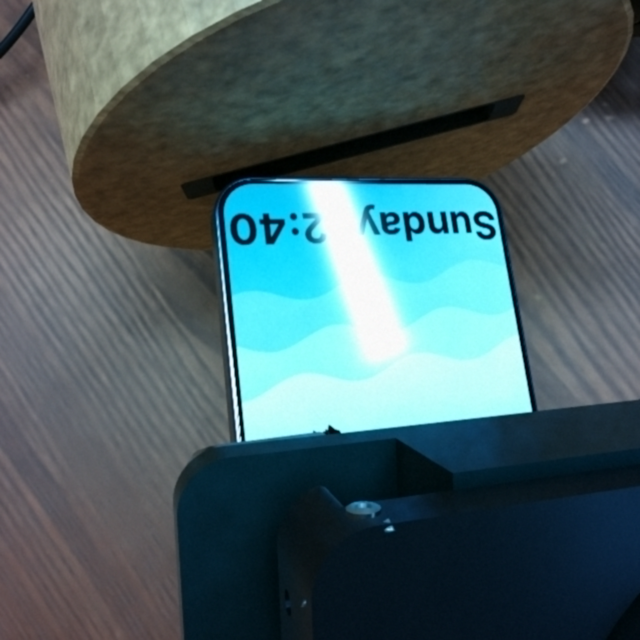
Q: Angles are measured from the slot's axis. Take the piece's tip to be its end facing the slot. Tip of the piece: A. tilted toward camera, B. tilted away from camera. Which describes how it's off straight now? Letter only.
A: B
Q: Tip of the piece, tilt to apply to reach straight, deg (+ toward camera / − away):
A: 2°
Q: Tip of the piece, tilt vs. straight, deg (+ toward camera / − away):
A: -2°
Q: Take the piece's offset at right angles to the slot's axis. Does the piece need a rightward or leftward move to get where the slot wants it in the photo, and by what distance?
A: Rightward, 1.6 mm
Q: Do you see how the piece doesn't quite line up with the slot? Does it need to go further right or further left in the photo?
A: It needs to go further right.
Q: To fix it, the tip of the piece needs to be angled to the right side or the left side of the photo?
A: It needs to be angled to the left side.
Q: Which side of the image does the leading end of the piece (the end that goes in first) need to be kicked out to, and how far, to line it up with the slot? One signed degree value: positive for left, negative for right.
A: 8°
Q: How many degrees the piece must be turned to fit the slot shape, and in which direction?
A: 17° counterclockwise
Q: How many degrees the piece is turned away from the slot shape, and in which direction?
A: 17° clockwise
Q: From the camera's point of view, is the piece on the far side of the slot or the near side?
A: The near side
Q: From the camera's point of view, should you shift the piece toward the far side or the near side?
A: The far side
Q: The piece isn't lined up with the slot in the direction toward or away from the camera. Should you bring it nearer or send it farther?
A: Farther
